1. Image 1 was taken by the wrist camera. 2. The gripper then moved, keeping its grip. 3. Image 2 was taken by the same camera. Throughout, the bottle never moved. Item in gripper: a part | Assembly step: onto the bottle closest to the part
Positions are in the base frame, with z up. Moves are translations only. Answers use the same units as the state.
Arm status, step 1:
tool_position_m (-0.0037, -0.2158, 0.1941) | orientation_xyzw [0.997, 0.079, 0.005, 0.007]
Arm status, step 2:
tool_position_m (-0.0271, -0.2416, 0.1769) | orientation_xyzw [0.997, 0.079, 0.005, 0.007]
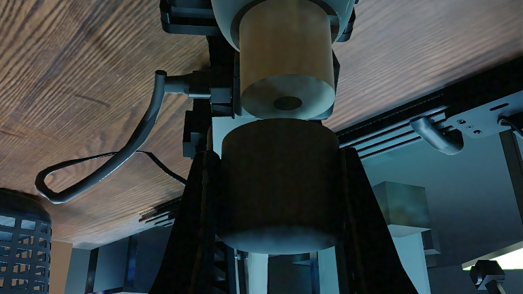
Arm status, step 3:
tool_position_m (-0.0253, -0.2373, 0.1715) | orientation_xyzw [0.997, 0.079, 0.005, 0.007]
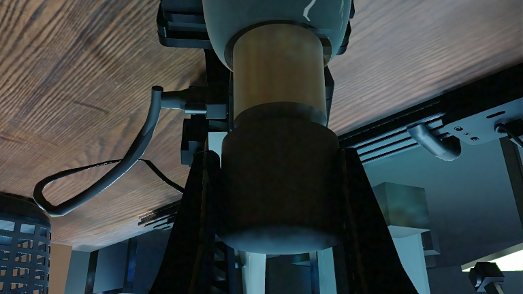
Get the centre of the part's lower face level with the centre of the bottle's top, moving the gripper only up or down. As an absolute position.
(-0.0253, -0.2373, 0.1657)

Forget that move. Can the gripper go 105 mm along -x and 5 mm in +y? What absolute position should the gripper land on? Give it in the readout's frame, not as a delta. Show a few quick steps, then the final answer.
Now at (-0.0253, -0.2373, 0.1715)
Move by (-0.1050, 0.0050, 0.0000)
x: -0.0253 - 0.1050 = -0.1303
y: -0.2373 + 0.0050 = -0.2323
z: 0.1715 + 0.0000 = 0.1715
Answer: (-0.1303, -0.2323, 0.1715)

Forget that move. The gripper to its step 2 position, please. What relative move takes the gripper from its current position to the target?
(-0.0018, -0.0043, 0.0054)

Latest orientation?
[0.997, 0.079, 0.005, 0.007]
